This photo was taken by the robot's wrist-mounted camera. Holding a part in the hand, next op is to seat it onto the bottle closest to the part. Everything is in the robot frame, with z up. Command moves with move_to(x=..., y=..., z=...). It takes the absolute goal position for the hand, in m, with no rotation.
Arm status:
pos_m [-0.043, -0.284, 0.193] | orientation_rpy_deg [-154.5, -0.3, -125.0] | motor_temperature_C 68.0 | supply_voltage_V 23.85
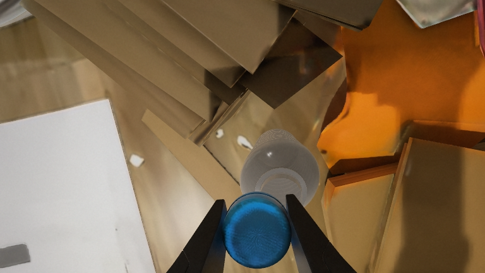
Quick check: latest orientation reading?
[-154.5, -0.3, -125.0]

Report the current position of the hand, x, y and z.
[-0.043, -0.284, 0.193]

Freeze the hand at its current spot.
move_to(x=-0.043, y=-0.284, z=0.193)
